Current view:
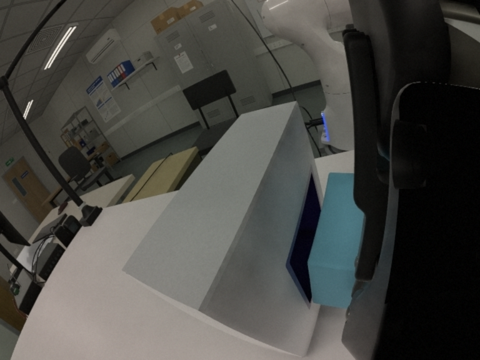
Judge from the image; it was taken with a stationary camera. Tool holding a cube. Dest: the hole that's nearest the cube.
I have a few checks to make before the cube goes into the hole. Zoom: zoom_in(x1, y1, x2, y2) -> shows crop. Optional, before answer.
zoom_in(180, 110, 390, 320)
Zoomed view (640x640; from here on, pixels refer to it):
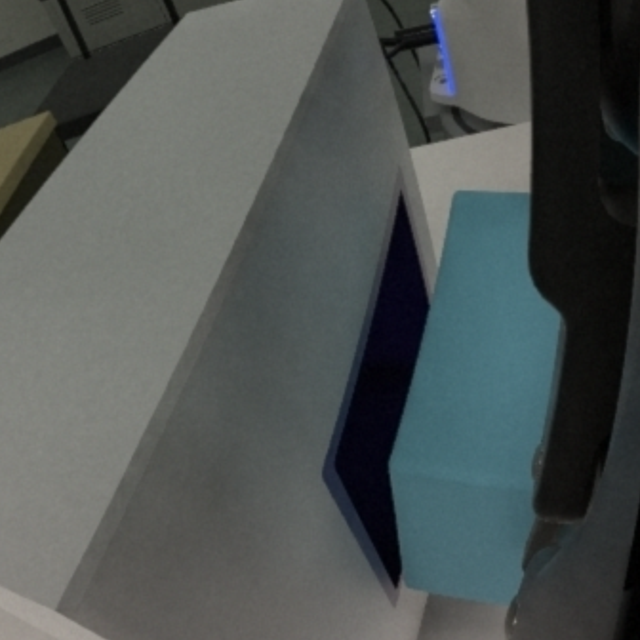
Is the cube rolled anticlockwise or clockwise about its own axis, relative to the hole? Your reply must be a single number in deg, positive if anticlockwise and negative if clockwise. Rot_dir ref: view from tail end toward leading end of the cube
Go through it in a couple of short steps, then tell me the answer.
Across its leading end, its midline runs from [396, 542] to [458, 291]
Matched to the hole, that would run from [396, 542] to [458, 291]
So it's rolled about 0°
Answer: 0
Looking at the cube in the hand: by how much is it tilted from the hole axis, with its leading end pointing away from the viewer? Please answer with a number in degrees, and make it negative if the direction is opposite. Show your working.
If it were straight, the cube would be seen about 80° from end-on
It's seen about 83° from end-on
Its tail end leans 83 - 80 = 3° away from the viewer, so its leading end points toward the viewer
Answer: -3
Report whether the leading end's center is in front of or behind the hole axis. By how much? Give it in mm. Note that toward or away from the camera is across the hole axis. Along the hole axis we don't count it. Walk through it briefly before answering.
Leading end at [435, 403], hole at [406, 402]
Gap along the axis ≈ 6.1 mm
Pushed straight in, it lands at [405, 402]
Its miss has a component of 0.7 px toward the viewer
Scale that way ≈ 1.11 px/mm
Offset = 0.7 / 1.11 = 0.6 mm
Answer: 0.6 mm in front
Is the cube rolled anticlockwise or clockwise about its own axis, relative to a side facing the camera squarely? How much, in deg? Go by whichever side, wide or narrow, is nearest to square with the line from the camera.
32° clockwise
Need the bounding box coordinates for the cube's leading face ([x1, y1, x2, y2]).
[385, 186, 459, 589]
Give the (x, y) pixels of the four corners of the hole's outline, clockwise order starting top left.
[400, 186], [443, 368], [396, 592], [332, 464]
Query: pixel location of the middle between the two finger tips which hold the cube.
[596, 417]
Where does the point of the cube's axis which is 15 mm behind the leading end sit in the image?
[508, 411]
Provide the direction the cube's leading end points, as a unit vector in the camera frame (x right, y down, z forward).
[-0.85, -0.04, 0.52]
